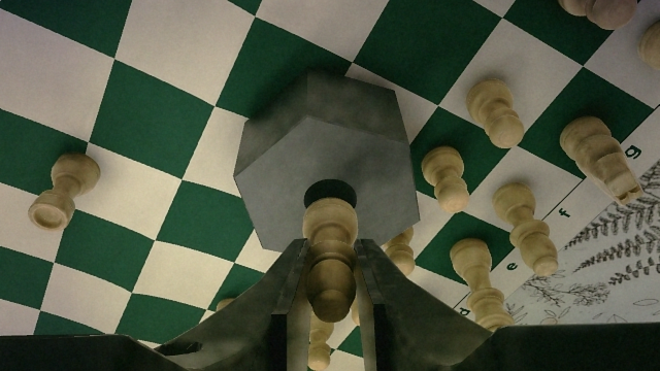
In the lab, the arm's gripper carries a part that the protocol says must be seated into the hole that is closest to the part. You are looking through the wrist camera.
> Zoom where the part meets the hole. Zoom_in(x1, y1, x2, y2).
zoom_in(230, 70, 520, 360)
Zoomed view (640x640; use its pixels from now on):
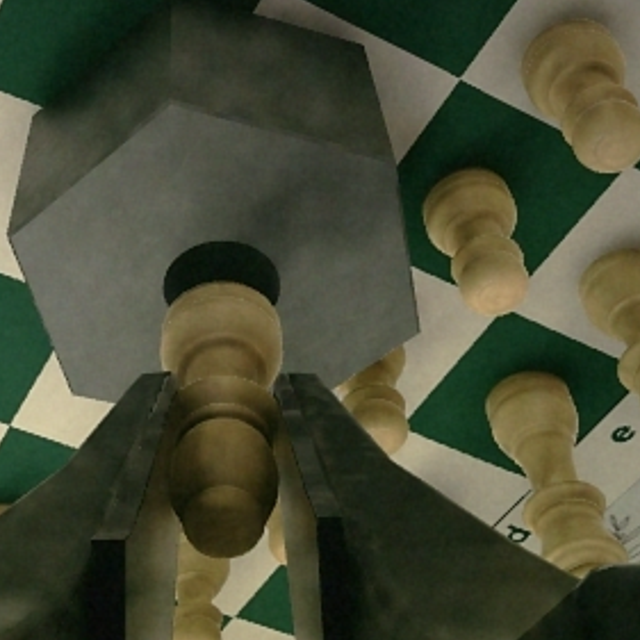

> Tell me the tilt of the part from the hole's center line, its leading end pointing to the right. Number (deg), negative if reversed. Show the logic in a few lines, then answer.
Leading end at (221, 332)
30 mm back along its center line: (223, 463)
If it were straight, that would be at (227, 494)
The difference has a component of 2.7 px to the left
At about 8.34 px/mm, that's 2.7 / 8.34 = 0.3 mm
Its tail end leans asin(0.3 / 30) = 1° that way, so its leading end points to the right
So: +1

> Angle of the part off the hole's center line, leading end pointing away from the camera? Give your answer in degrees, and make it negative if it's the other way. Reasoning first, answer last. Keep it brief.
Leading end at (221, 332)
30 mm back along its center line: (223, 463)
If it were straight, that would be at (227, 494)
The difference has a component of 28.4 px nearer to the camera
At about 5.68 px/mm, that's 28.4 / 5.68 = 5.0 mm
Its tail end leans asin(5.0 / 30) = 10° that way, so its leading end points further from the camera
So: +10

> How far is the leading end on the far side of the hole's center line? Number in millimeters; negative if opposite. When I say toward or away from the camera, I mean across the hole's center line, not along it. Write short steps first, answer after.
Leading end at (221, 332), hole at (221, 288)
Gap along the axis ≈ 12.1 mm
Pushed straight in, it lands at (219, 279)
Its miss has a component of 8.6 px nearer to the camera
Scale that way ≈ 5.18 px/mm
Offset = 8.6 / 5.18 = 1.7 mm
So: -1.7

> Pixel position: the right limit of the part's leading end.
(280, 330)

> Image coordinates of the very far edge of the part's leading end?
(223, 381)

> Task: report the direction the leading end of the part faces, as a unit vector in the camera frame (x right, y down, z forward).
[-0.01, -0.46, 0.89]

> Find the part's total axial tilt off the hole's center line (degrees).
10
